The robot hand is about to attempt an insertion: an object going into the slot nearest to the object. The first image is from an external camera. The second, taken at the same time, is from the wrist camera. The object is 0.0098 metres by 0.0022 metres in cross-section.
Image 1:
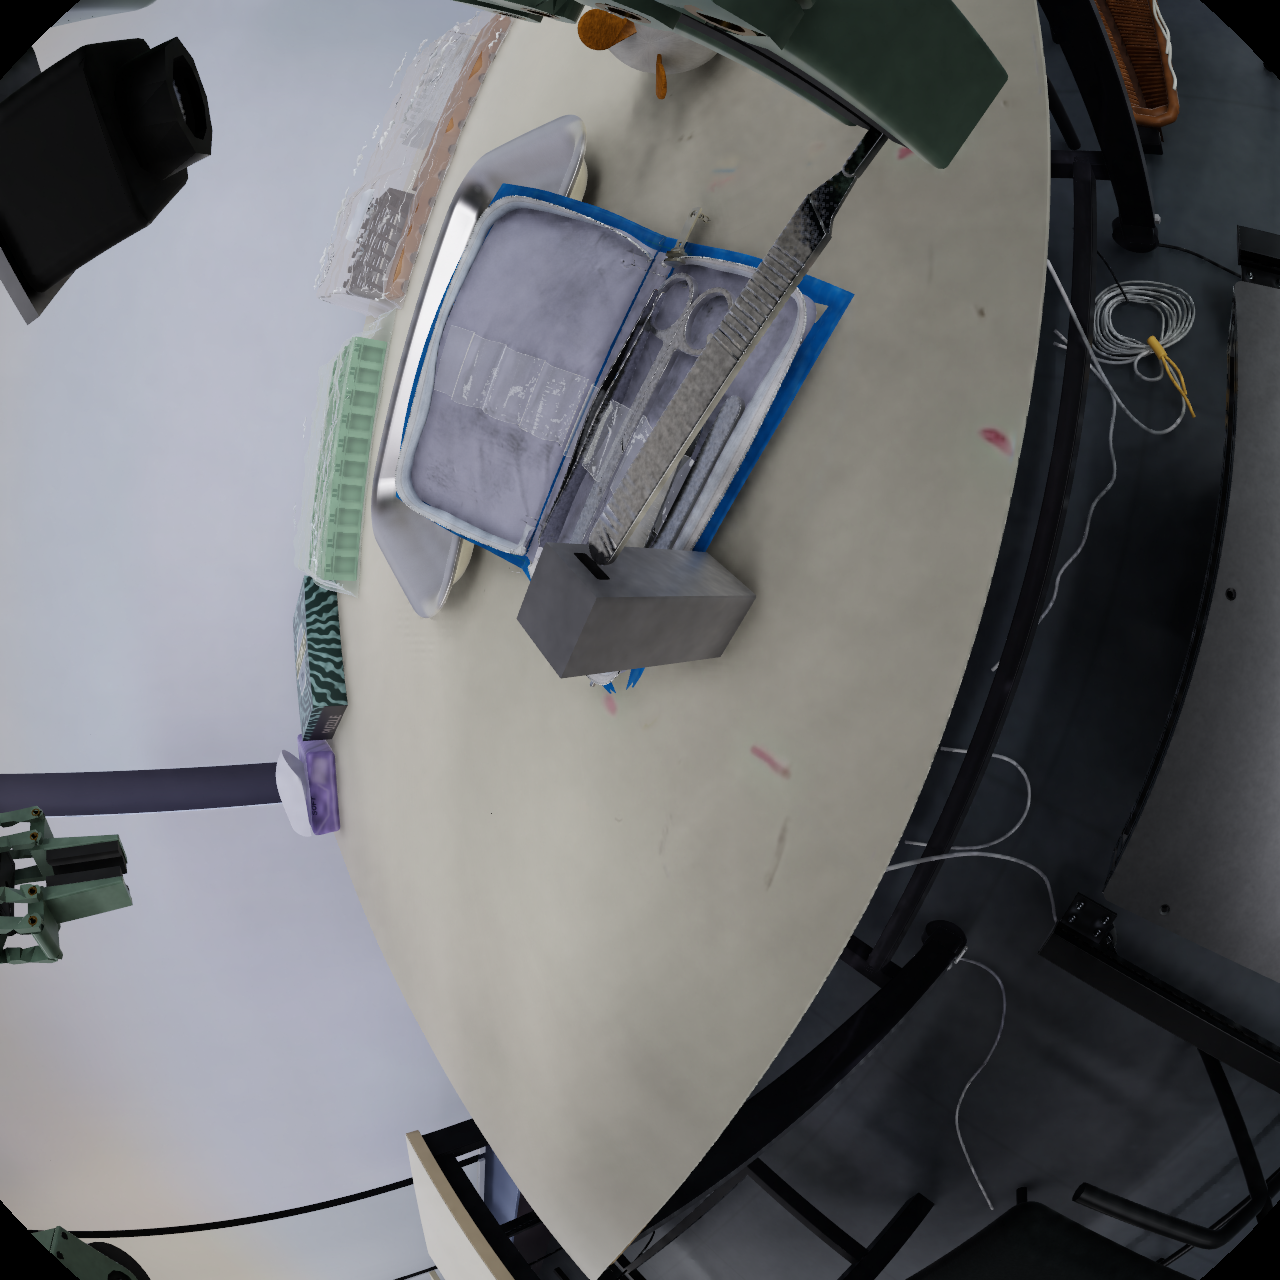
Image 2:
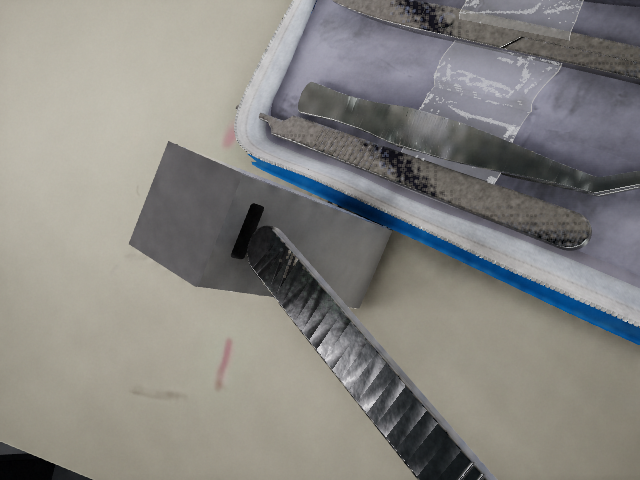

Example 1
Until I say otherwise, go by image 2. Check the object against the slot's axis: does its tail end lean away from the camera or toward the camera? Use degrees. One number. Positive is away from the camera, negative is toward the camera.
-5
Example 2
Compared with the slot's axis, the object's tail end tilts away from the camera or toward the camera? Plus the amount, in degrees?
5° toward
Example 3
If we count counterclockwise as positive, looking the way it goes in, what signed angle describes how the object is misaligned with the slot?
3°
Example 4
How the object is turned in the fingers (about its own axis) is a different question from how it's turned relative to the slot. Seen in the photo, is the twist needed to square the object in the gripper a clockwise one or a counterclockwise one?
It's a clockwise twist.
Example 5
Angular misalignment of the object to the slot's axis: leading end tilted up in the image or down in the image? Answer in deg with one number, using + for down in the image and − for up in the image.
-16
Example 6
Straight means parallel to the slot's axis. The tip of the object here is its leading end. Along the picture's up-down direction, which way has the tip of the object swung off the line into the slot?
Upward
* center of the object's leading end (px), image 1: (595, 558)
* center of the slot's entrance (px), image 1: (591, 565)
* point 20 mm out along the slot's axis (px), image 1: (623, 495)
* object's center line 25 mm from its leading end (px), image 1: (640, 484)
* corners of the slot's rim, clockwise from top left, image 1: (572, 552), (586, 553), (611, 579), (597, 579)
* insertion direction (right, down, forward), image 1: [-0.40, 0.78, 0.48]
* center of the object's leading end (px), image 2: (254, 236)
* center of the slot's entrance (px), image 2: (247, 231)
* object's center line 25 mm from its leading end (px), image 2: (319, 314)
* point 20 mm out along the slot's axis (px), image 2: (319, 268)
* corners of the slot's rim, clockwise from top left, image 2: (251, 202), (265, 206), (243, 260), (229, 257)
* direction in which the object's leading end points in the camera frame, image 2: [-0.53, -0.56, 0.63]
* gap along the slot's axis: 2.2 mm
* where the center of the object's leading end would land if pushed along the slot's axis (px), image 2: (247, 232)
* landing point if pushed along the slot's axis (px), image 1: (592, 566)
